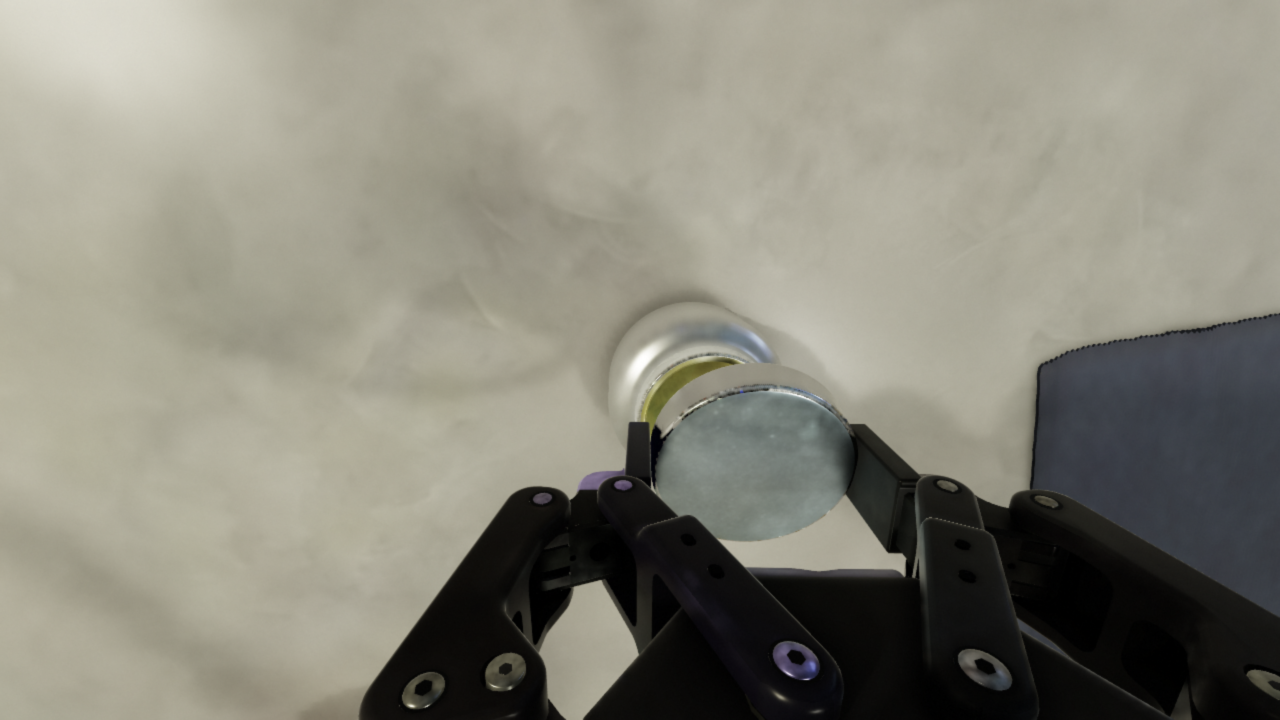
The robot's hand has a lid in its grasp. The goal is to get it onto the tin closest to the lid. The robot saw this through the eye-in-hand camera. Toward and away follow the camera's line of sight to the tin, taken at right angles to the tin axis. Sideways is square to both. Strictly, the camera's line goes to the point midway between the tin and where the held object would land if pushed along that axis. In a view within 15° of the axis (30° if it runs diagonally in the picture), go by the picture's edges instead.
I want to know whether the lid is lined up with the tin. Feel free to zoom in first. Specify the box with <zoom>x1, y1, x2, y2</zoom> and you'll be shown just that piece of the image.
<zoom>550, 250, 960, 660</zoom>
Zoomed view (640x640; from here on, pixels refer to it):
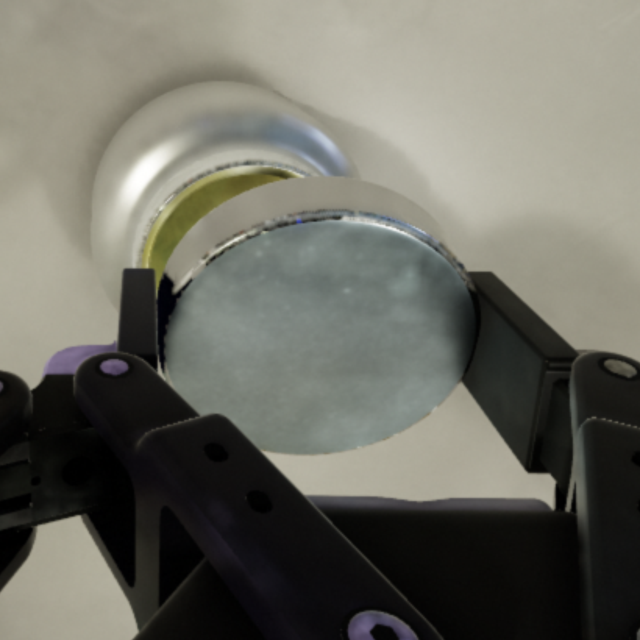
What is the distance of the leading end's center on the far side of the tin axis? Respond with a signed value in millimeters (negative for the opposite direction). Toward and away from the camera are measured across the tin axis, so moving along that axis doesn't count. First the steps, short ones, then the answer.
Leading end at (306, 304), tin at (249, 270)
Gap along the axis ≈ 35.6 mm
Pushed straight on, it lands at (269, 244)
Its miss has a component of 13.9 px to the near side
Scale that way ≈ 3.56 px/mm
Offset = 13.9 / 3.56 = 3.9 mm
Final answer: -3.9
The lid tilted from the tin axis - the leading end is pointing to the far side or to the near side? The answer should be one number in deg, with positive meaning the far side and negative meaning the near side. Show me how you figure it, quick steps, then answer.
If it were straight, the lid would be seen about 30° from end-on
It's seen about 41° from end-on
Its rear end leans 41 - 30 = 11° to the far side, so its leading end points to the near side
Final answer: -11
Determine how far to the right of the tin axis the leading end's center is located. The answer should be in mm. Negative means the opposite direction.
7.8
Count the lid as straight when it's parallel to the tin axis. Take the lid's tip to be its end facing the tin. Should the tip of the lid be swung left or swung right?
It should be swung left.
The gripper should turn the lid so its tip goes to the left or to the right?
So the tip goes to the left.
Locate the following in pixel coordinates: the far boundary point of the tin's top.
(299, 358)
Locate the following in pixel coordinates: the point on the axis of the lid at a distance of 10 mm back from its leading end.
(315, 336)
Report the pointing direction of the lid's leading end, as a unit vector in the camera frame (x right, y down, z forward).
[0.02, -0.49, 0.87]
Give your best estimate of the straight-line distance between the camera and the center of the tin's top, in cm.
20.2 cm
